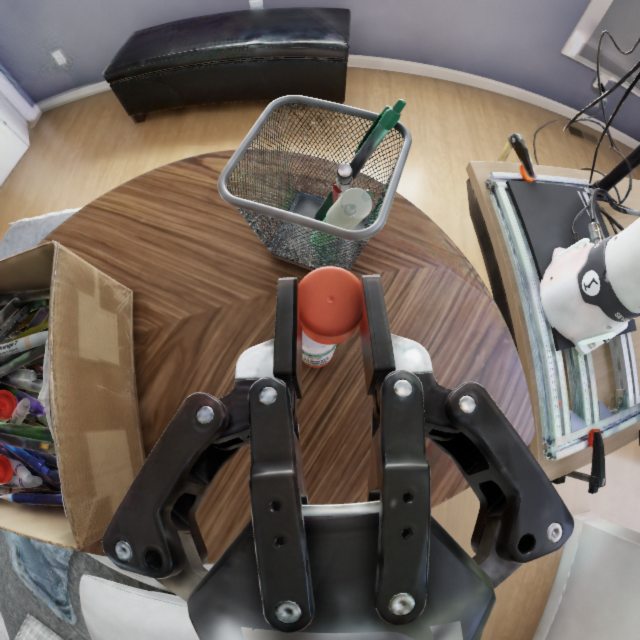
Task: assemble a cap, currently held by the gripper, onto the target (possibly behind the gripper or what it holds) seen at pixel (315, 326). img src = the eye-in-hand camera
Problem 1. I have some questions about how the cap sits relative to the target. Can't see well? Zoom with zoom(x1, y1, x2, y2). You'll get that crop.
zoom(250, 260, 380, 390)
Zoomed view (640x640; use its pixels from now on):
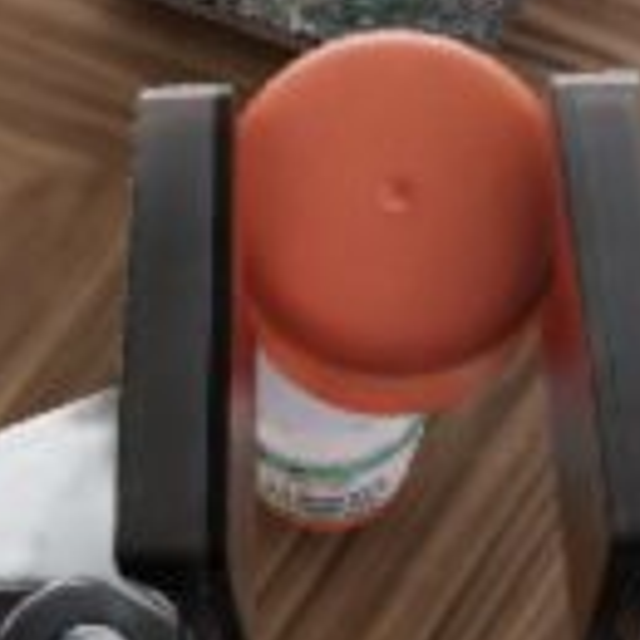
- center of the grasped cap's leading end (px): (389, 262)
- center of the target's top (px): (322, 325)
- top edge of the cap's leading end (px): (388, 114)
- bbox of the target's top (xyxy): [208, 215, 436, 438]
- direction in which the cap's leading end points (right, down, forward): [0.00, 0.21, 0.98]
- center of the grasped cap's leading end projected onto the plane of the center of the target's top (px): (379, 334)
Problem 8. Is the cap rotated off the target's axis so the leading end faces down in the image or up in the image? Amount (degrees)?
up, 0.9 degrees
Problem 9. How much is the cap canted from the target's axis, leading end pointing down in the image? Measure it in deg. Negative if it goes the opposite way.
-0.9
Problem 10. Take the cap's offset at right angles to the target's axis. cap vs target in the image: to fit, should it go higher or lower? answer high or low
high
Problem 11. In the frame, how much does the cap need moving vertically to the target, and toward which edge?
0.9 mm, toward the top edge
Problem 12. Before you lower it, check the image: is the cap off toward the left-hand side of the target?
No
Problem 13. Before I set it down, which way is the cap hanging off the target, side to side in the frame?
Right
